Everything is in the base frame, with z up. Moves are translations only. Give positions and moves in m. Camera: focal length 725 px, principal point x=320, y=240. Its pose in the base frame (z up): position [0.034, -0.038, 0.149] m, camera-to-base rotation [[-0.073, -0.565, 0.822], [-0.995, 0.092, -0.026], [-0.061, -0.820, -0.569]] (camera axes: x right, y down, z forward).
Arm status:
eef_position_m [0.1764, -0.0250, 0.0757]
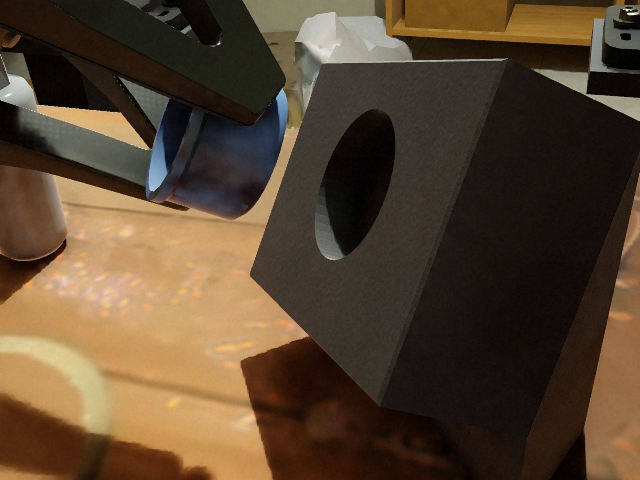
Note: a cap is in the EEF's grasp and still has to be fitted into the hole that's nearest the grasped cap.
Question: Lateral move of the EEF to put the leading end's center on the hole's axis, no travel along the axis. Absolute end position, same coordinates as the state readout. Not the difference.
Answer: [0.1707, -0.0272, 0.0781]
